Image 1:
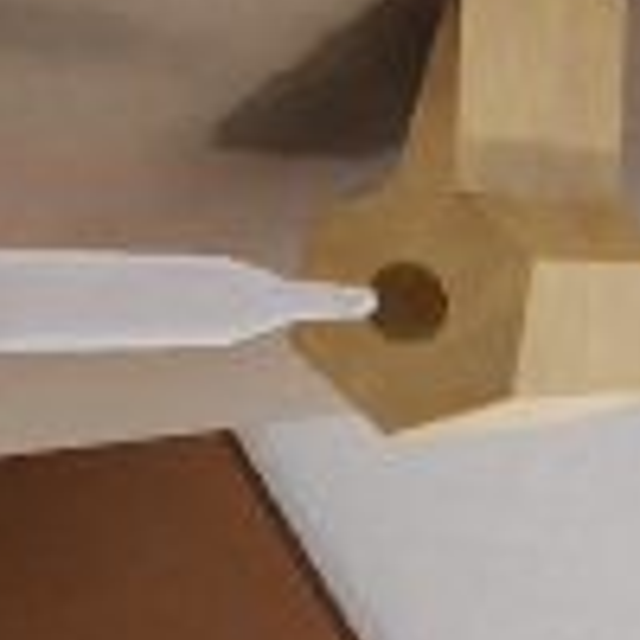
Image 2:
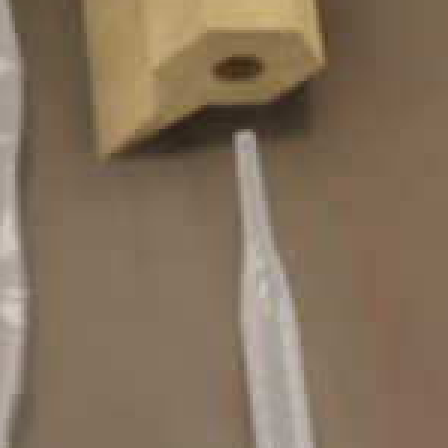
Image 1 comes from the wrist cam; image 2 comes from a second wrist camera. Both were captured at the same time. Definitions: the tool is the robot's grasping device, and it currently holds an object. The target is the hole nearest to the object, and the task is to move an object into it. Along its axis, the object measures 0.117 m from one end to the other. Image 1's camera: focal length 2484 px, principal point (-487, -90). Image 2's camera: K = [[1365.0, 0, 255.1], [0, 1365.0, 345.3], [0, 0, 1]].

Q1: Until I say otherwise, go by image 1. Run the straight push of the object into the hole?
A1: Yes. It's lined up and straight, so push it straight in.
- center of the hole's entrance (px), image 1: (406, 303)
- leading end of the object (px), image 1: (361, 301)
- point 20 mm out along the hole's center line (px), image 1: (307, 303)
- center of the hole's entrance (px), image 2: (238, 69)
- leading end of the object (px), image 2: (244, 135)
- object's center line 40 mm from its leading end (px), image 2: (279, 414)
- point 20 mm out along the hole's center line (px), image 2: (255, 199)
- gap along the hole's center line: 10 mm
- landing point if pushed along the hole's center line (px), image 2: (235, 69)
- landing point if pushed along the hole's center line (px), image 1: (410, 301)
